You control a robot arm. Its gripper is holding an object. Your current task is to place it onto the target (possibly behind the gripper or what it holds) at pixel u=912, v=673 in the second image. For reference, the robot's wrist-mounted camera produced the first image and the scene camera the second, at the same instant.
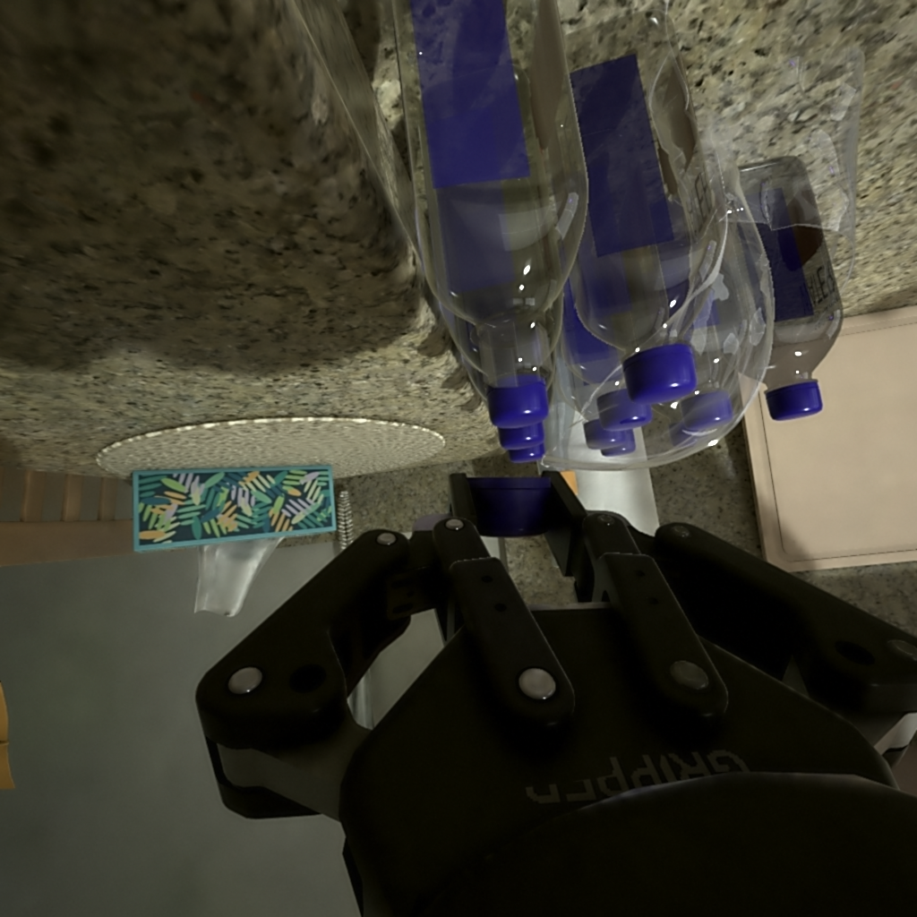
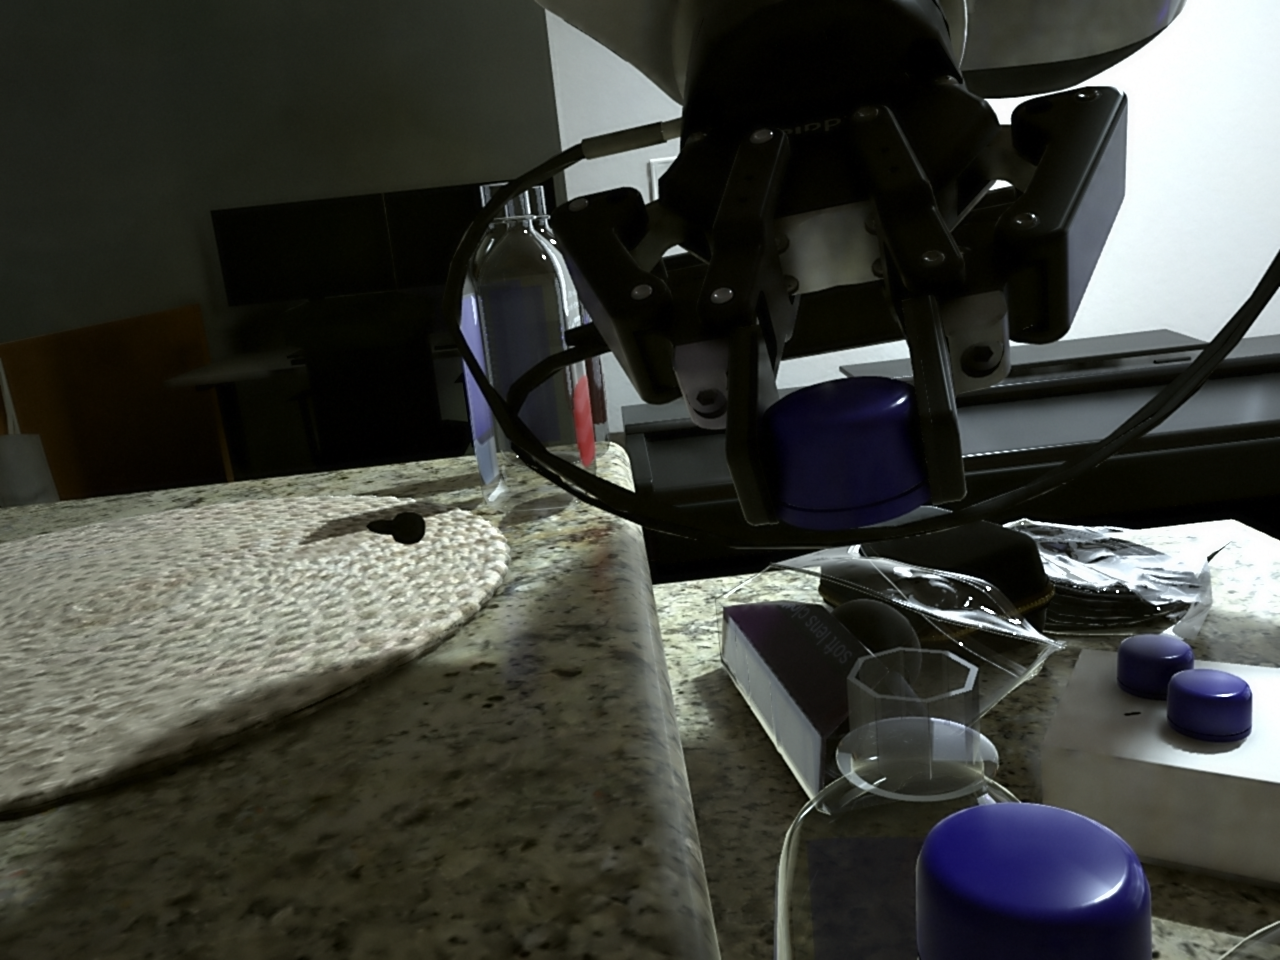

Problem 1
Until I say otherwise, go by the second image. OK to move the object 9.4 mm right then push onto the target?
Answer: No. Swing the object's tail end 6° right and 7° away from the camera, pivoting on its leading end. Then make that move, and slide it straight on.
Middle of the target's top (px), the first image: (518, 377)
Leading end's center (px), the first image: (506, 477)
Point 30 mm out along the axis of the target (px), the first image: (529, 455)
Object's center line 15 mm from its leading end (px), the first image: (507, 519)
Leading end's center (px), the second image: (854, 495)
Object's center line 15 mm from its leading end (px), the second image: (841, 422)
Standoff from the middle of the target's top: 36.9 mm
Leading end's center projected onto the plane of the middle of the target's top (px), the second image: (863, 672)
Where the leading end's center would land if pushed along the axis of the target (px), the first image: (493, 378)
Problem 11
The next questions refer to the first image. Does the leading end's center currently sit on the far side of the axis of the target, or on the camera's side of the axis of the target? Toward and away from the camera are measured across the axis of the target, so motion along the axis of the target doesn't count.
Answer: Camera's side
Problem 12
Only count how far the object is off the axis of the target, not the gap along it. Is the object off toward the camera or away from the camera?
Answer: toward the camera
